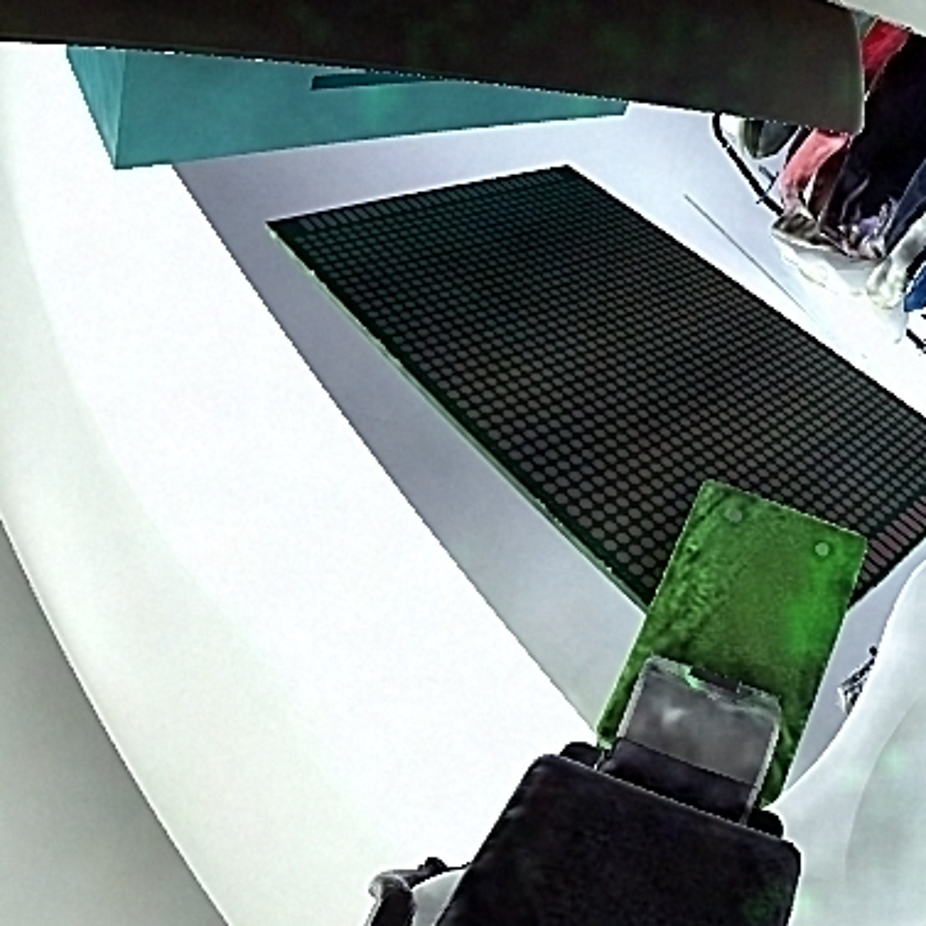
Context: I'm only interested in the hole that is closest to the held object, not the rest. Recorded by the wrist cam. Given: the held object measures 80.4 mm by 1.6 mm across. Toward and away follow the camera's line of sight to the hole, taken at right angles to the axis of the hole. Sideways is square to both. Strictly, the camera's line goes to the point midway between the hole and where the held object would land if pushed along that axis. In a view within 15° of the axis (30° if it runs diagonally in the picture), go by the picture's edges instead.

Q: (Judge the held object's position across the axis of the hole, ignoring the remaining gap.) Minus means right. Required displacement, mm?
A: -22.7 mm
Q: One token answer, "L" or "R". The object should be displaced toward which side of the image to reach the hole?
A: R
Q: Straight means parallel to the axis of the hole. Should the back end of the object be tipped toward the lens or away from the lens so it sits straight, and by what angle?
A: Away from the lens, 5°
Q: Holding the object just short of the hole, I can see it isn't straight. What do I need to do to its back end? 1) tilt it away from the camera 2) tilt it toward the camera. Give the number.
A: 1
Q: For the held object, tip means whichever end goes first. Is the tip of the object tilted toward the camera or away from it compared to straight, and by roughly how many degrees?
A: Away from the camera, 5°
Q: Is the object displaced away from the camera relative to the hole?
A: No
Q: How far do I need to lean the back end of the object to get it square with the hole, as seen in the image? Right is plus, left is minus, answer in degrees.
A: -10°
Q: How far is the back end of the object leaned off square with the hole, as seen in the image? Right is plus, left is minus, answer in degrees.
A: 10°
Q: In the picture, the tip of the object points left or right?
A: left
